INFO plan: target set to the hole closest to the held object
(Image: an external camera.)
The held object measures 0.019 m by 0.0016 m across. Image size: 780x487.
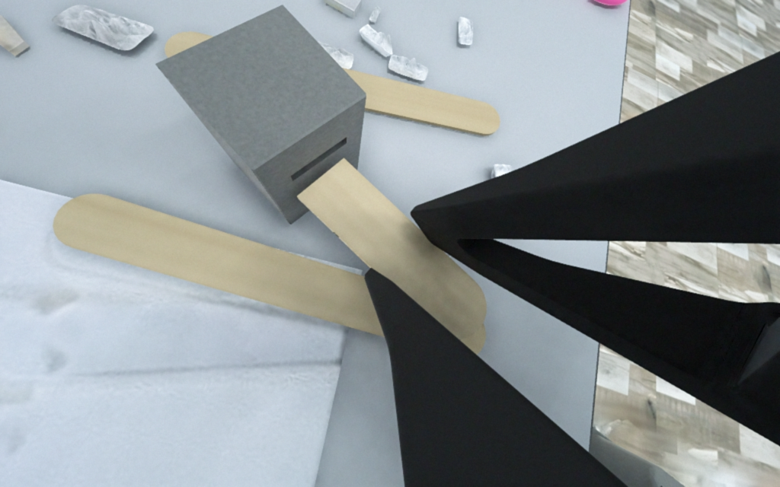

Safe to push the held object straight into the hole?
Not yet. Tilt the held object's rear end 4° left, pivoting on its leading end. Move the held object 3.6 mm right and 2.1 mm towards the camera. Then push it straight in.

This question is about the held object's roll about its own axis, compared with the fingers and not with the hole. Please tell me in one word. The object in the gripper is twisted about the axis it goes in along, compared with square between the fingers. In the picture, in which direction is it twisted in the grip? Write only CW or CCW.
CW

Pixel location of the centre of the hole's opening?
(320, 158)

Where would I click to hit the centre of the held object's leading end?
(321, 177)

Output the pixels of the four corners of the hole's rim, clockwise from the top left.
(290, 176), (346, 136), (346, 143), (292, 181)

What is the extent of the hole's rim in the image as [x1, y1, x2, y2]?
[290, 136, 346, 181]

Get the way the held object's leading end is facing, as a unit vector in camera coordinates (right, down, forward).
[-0.72, -0.69, 0.05]

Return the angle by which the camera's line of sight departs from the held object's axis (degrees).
66

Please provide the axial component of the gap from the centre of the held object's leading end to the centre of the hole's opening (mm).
3.6

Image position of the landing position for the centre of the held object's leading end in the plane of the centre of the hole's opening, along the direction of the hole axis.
(313, 169)
